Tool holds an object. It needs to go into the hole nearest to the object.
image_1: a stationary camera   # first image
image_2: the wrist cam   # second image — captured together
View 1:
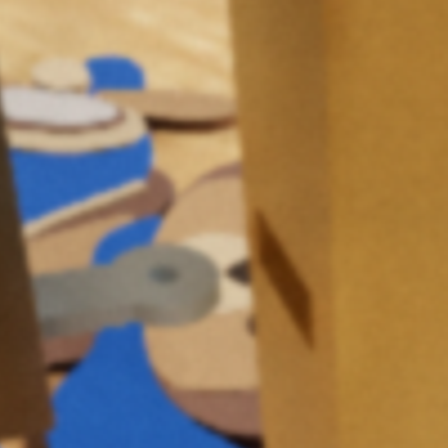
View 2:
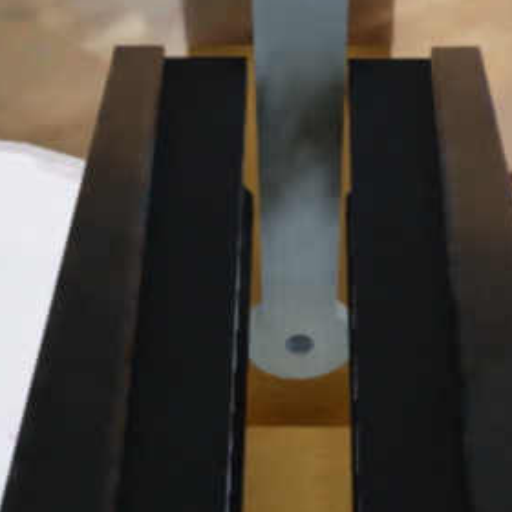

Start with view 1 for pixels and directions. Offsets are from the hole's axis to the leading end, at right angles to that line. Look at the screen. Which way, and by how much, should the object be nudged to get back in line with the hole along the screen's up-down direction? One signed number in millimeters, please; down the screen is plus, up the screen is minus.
+1.8 mm
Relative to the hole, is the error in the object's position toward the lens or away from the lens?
Toward the lens
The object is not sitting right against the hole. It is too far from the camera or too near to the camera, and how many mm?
Too near to the camera, by 1.0 mm.
